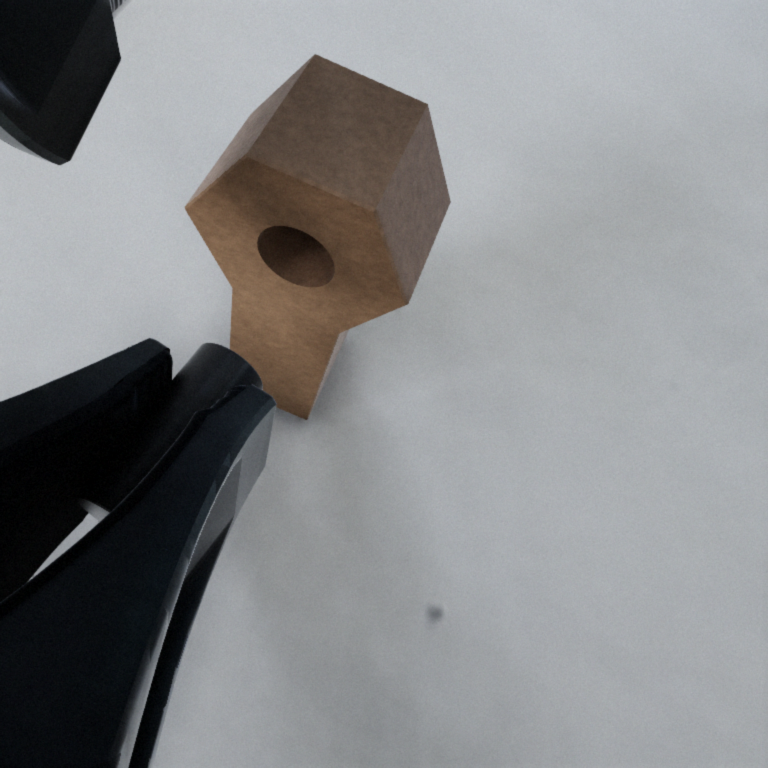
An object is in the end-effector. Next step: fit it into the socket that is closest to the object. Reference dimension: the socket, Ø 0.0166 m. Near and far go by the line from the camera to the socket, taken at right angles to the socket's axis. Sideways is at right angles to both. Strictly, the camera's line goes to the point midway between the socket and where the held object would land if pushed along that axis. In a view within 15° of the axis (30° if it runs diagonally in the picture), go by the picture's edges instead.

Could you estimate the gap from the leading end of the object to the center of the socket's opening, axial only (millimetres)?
23.9

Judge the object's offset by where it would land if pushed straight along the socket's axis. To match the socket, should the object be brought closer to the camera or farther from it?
Closer

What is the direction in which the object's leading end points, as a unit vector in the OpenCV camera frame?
[0.46, -0.74, 0.50]

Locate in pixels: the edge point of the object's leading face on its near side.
(239, 354)

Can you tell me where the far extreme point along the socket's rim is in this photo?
(284, 279)

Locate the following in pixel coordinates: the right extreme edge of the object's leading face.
(262, 390)

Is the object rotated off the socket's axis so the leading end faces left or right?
Right

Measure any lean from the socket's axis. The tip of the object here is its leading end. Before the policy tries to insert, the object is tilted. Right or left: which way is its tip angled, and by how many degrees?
Right, 8 degrees

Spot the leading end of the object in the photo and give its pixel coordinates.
(231, 368)

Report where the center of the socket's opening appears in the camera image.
(295, 257)

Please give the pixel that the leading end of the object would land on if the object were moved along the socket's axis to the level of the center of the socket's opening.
(281, 279)

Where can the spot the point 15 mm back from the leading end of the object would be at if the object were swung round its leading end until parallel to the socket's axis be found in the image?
(195, 432)
